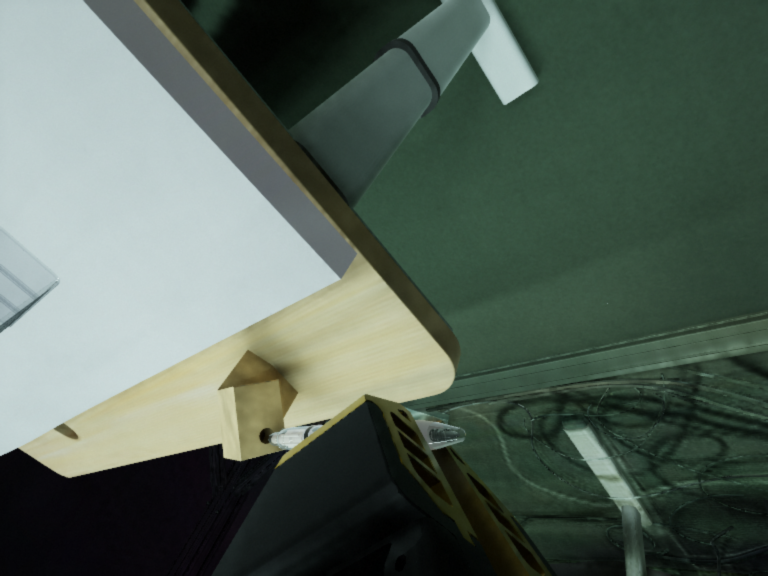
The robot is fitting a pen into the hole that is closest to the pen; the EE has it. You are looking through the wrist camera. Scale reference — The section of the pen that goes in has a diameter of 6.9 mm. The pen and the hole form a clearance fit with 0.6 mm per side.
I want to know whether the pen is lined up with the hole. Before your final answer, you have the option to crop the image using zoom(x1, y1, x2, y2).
zoom(230, 380, 330, 480)
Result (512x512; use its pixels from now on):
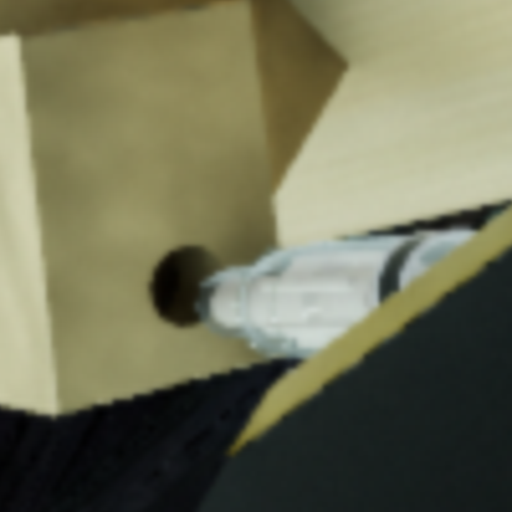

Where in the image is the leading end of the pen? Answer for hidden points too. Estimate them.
[225, 302]

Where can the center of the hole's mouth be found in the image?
[188, 286]

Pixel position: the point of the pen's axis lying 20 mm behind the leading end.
[298, 300]

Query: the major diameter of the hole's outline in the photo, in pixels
83

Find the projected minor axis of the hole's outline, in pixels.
73

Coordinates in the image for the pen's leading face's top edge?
[228, 269]

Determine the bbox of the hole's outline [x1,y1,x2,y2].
[150, 245, 225, 327]

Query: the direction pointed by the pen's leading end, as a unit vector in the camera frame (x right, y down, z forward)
[-0.56, 0.28, 0.78]

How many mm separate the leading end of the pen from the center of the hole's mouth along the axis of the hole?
1.1 mm

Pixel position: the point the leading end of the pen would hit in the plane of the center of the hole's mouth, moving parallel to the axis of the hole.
[221, 302]

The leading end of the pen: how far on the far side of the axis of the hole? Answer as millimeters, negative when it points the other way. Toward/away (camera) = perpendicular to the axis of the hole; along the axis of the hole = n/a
3.9

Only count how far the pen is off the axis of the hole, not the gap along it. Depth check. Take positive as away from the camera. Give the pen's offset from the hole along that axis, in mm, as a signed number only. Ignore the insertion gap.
+3.9
